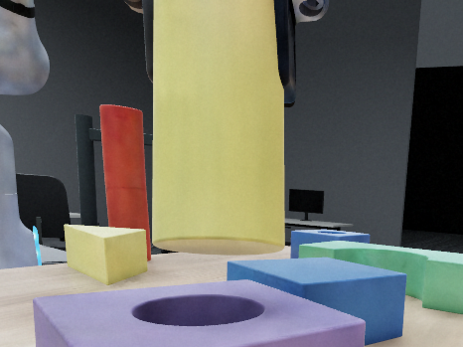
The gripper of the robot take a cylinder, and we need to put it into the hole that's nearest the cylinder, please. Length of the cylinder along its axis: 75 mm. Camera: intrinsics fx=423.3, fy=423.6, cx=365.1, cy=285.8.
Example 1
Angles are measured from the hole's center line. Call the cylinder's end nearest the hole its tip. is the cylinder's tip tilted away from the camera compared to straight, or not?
no
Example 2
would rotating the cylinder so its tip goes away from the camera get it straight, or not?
yes
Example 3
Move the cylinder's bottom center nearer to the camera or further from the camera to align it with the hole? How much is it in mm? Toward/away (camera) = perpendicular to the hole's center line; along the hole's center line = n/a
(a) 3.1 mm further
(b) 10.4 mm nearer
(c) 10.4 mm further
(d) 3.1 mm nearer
a
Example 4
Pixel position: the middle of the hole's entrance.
[201, 308]
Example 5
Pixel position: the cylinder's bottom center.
[221, 248]
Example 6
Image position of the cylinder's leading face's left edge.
[152, 246]
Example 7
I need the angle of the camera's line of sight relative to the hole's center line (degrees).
76°
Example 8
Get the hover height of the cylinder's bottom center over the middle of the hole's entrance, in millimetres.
19.8 mm
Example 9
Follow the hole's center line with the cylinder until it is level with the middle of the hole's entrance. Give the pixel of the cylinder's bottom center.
[221, 310]
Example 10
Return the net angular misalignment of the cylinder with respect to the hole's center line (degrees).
14°
